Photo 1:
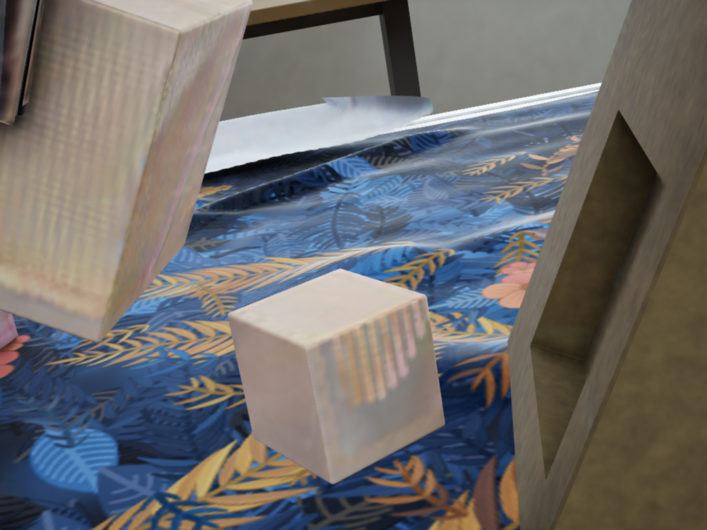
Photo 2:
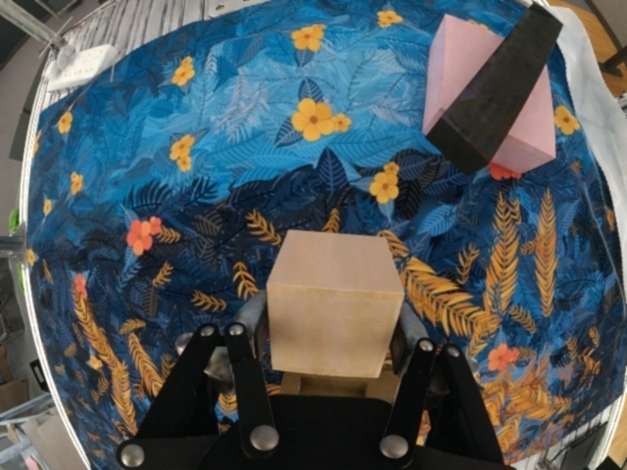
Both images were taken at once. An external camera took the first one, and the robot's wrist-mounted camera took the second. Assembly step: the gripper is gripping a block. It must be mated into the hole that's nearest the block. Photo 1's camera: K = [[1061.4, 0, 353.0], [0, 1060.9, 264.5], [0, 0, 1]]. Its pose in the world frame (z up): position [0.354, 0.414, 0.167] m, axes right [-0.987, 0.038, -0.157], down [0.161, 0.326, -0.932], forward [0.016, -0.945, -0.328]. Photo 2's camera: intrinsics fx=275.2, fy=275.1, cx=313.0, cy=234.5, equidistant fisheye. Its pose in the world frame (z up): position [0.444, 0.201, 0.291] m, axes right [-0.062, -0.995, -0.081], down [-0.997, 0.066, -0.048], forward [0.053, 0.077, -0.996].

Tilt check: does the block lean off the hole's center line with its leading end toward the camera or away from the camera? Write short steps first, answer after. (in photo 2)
Leading end at [327, 339]
50 mm back along its center line: [335, 272]
If it were straight, that would be at [334, 270]
The difference has a component of 1.9 px toward the camera
At about 0.93 px/mm, that's 1.9 / 0.93 = 2.0 mm
Its tail end leans asin(2.0 / 50) = 2° that way, so its leading end points away from the camera
Answer: away

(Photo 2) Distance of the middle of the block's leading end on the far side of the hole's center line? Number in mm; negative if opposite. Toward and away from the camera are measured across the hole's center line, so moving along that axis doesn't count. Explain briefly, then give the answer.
Photo 2: leading end at [327, 339], hole at [332, 406]
Photo 1: leading end at [183, 158], hole at [585, 279]
Let g be the gap along the axis, d the offset away from photo 2's camera, and s the offset to the right in photo 2
s ≈ -9.9 mm
In photo 2 it looks 41.6 mm out along the axis: 0.54 g + 0.84 d + 0.03 s = 41.6
In photo 1 it looks 80.2 mm out along the axis: 0.98 g + 0.07 d + 0.19 s = 80.2
Solving: g = 84.1 mm, d = -4.2 mm
Answer: -4.2

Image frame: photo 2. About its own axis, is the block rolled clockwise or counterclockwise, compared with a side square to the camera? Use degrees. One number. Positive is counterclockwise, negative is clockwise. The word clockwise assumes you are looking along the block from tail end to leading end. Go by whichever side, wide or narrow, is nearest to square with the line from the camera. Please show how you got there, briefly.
Across its leading end, its midline runs from [280, 334] to [374, 341]
Square to the camera, that would run from [281, 333] to [374, 343]
So it's rolled about 2° counterclockwise
Answer: 2

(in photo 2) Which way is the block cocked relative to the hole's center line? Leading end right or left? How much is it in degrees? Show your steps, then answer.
Leading end at [327, 339]
50 mm back along its center line: [335, 272]
If it were straight, that would be at [334, 270]
The difference has a component of 1.0 px right
At about 1.89 px/mm, that's 1.0 / 1.89 = 0.5 mm
Its tail end leans asin(0.5 / 50) = 1° that way, so its leading end points left
Answer: left, 1°

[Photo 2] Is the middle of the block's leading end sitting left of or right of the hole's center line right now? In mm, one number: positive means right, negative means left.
-9.9

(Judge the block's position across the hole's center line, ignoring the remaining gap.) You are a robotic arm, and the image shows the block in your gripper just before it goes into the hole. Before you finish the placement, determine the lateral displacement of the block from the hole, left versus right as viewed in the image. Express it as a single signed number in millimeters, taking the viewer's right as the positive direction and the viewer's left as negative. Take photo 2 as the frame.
-9.9 mm
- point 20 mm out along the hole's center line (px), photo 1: [491, 252]
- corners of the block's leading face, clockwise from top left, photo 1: [181, 31], [254, 0], [184, 245], [98, 345]
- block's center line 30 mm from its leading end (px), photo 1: [38, 108]
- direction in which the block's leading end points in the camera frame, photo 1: [0.95, 0.33, 0.00]
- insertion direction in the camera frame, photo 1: [0.96, 0.29, -0.01]
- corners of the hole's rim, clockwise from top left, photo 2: [300, 376], [367, 381], [369, 438], [289, 432]
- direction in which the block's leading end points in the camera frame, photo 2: [-0.05, 0.91, 0.41]
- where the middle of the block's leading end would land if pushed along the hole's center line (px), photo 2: [319, 408]
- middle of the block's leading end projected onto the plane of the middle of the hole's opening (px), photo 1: [596, 280]

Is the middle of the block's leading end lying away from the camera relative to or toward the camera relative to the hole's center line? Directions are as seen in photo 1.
toward

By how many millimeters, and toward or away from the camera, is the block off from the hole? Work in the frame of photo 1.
10.7 mm toward the camera.
